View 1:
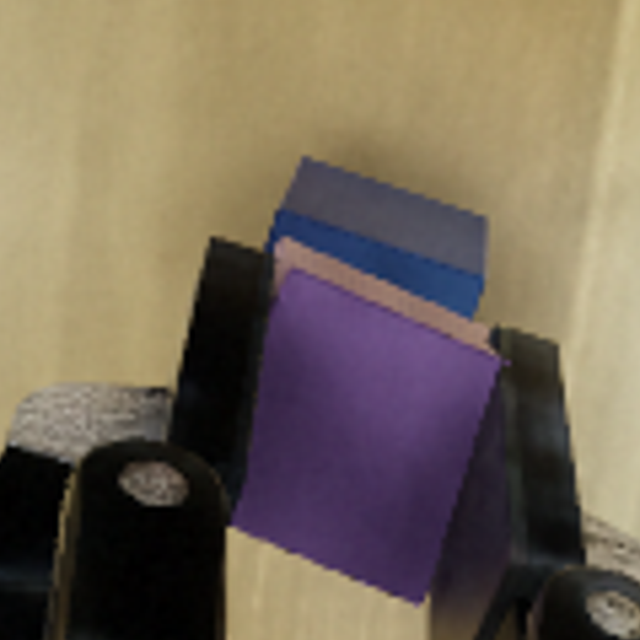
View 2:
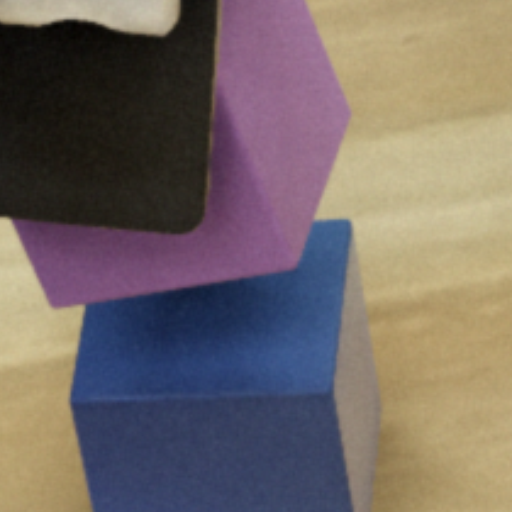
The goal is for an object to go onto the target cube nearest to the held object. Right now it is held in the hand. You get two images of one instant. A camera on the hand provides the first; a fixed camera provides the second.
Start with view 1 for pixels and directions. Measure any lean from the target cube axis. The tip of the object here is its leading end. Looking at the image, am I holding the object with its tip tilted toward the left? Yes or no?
Yes
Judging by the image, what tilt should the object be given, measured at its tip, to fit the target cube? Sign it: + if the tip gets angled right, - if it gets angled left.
7°
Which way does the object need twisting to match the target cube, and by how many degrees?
Counterclockwise, 7°
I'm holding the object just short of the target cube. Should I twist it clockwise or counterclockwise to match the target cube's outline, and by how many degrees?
Counterclockwise, 7 degrees.
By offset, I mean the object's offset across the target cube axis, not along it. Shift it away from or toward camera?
Toward
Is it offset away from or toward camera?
Away
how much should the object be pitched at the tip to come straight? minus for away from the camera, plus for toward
+13°
